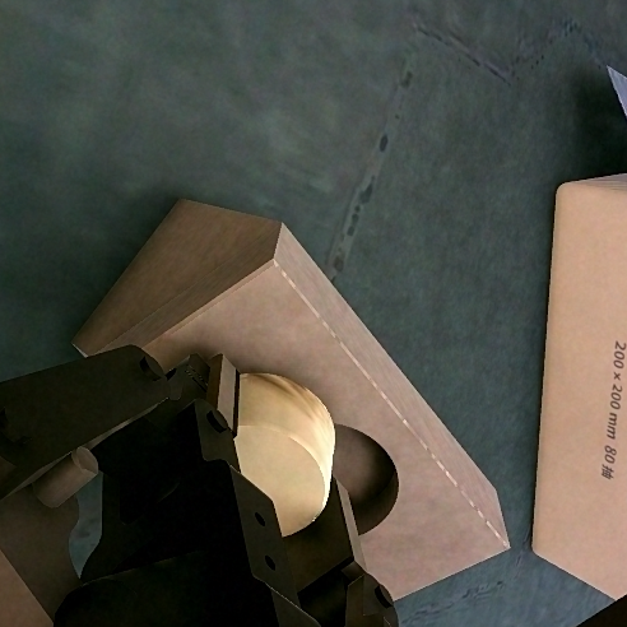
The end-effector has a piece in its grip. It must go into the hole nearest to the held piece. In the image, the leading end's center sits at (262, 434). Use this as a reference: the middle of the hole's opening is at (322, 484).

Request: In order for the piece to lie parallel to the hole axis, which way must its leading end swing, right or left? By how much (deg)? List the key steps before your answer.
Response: Leading end at (262, 434)
10 mm back along its center line: (257, 458)
If it were straight, that would be at (257, 458)
The difference has a component of 0.5 px left
At about 3.94 px/mm, that's 0.5 / 3.94 = 0.1 mm
Its rear end leans asin(0.1 / 10) = 1° that way, so its leading end points right
Answer: Left, 1°
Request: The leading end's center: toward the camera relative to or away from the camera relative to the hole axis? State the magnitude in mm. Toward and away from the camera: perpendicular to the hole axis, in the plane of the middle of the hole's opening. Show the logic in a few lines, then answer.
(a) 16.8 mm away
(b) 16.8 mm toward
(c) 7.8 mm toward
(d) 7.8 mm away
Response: Leading end at (262, 434), hole at (322, 484)
Gap along the axis ≈ 3.0 mm
Pushed straight in, it lands at (263, 427)
Its miss has a component of 49.0 px toward the camera
Scale that way ≈ 2.92 px/mm
Offset = 49.0 / 2.92 = 16.8 mm
Answer: b
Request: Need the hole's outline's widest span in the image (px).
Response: 152 px
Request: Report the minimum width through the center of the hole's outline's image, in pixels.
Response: 119 px
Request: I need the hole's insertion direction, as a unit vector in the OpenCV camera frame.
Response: [0.09, -0.45, 0.89]
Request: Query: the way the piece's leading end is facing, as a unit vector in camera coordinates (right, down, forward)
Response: [0.11, -0.46, 0.88]
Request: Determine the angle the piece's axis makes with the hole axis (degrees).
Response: 1°
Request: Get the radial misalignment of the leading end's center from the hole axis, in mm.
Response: 24.5 mm
